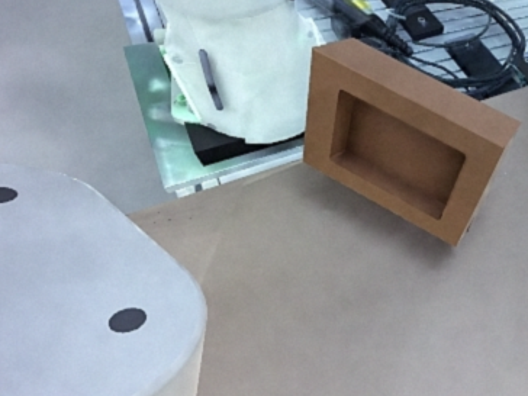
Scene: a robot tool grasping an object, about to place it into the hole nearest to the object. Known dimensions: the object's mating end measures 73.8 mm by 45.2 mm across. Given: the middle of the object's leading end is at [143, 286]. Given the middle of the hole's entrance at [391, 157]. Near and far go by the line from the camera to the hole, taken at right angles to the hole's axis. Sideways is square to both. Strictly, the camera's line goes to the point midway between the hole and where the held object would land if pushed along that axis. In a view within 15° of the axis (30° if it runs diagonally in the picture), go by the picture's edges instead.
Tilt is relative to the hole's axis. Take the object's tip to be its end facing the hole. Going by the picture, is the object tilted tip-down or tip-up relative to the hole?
tip-down
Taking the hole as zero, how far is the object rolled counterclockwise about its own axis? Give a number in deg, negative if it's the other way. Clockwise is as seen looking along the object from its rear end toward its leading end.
-3
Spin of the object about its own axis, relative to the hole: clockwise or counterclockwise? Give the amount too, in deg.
clockwise, 3°
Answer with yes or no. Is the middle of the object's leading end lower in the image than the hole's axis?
no
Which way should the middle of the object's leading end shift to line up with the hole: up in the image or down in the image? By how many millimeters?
down, 14.8 mm
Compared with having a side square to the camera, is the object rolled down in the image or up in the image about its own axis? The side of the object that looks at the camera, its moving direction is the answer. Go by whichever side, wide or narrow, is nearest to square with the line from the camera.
up
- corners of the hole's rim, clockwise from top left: [339, 87], [467, 154], [439, 221], [329, 160]
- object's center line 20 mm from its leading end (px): [40, 333]
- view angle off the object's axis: 72°
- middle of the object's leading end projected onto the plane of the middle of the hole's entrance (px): [378, 133]
